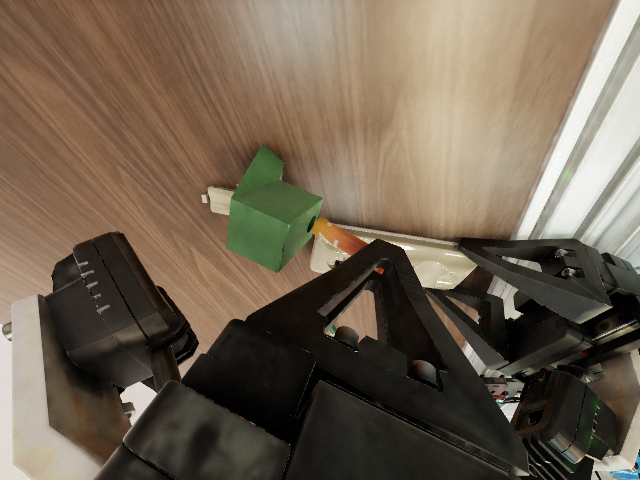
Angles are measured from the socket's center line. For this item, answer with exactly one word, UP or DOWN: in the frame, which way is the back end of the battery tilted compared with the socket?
DOWN
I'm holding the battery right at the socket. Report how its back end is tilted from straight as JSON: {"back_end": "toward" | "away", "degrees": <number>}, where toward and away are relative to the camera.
{"back_end": "toward", "degrees": 7}
